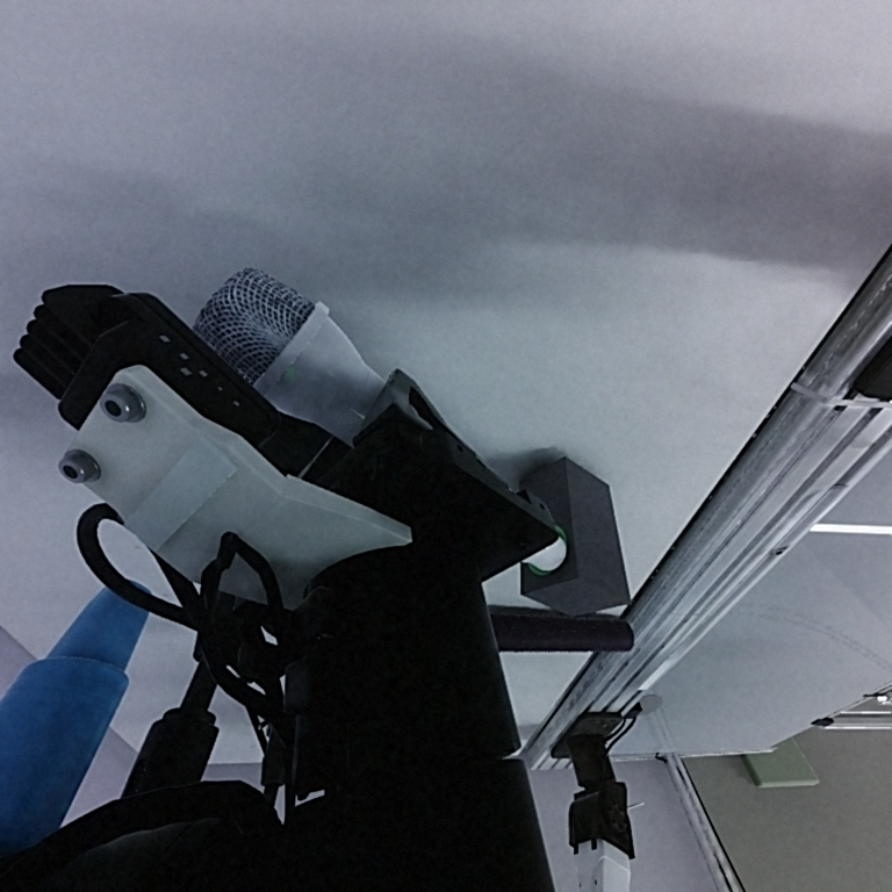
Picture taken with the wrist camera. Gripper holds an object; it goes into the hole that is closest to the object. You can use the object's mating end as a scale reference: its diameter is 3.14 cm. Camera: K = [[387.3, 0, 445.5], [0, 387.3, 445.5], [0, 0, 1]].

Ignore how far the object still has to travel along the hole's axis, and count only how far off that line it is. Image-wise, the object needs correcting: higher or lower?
Higher
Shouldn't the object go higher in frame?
Yes
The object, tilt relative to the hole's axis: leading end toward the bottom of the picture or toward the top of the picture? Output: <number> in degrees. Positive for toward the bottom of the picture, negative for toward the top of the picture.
7
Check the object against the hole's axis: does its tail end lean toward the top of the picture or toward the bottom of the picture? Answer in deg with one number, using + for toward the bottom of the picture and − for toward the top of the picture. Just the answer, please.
-7
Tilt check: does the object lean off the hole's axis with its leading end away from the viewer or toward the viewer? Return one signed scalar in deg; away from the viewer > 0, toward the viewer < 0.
6
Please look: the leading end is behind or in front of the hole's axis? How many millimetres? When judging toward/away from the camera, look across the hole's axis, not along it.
9.2 mm in front
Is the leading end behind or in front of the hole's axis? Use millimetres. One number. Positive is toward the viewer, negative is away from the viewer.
9.2
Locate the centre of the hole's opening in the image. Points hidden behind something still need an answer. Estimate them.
(545, 549)
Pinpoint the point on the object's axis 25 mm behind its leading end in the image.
(528, 536)
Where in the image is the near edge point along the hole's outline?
(561, 557)
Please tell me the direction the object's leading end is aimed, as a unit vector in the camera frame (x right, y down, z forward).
[0.68, 0.55, 0.48]
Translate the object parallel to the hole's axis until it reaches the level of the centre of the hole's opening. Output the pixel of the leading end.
(553, 555)
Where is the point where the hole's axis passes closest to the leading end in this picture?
(542, 547)
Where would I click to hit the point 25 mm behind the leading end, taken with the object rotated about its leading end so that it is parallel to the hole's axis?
(523, 540)
